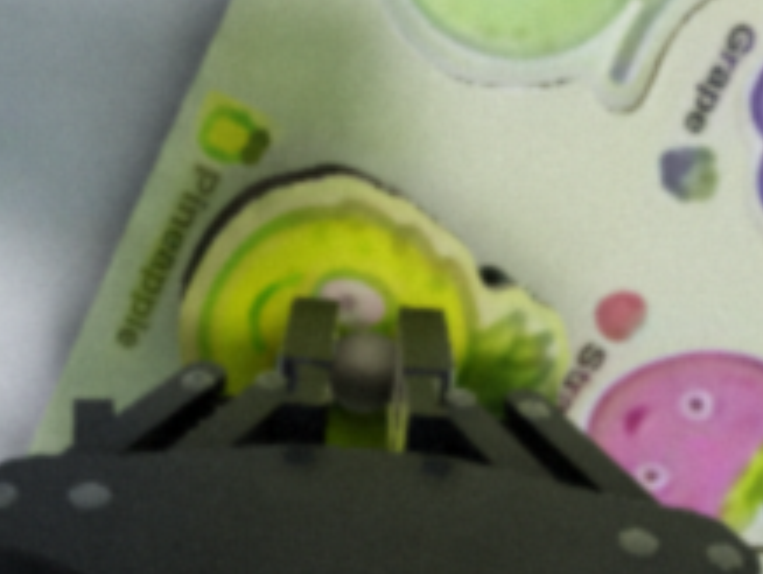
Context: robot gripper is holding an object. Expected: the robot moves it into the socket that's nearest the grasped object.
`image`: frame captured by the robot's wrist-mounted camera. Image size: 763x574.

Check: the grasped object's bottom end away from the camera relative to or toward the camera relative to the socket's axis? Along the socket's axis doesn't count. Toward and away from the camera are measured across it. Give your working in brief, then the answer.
Leading end at (373, 349), socket at (359, 330)
Gap along the axis ≈ 13.2 mm
Pushed straight in, it lands at (372, 323)
Its miss has a component of 7.2 px toward the camera
Scale that way ≈ 5.37 px/mm
Offset = 7.2 / 5.37 = 1.3 mm
So: Toward
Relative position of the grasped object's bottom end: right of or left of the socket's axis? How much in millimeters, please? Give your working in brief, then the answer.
Leading end at (373, 349), socket at (359, 330)
Gap along the axis ≈ 13.2 mm
Pushed straight in, it lands at (372, 323)
Its miss has a component of 13.7 px right
Scale that way ≈ 5.69 px/mm
Offset = 13.7 / 5.69 = 2.4 mm
So: Right, 2.4 mm
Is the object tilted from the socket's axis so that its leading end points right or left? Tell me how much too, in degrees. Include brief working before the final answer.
Leading end at (373, 349)
10 mm back along its center line: (374, 369)
If it were straight, that would be at (374, 371)
The difference has a component of 0.2 px left
At about 6.4 px/mm, that's 0.2 / 6.4 = 0.0 mm
Its back end leans asin(0.0 / 10) = 0° that way
So: 0°
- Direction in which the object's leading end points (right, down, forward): [0.09, -0.23, 0.97]
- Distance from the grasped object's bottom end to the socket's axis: 2.7 mm
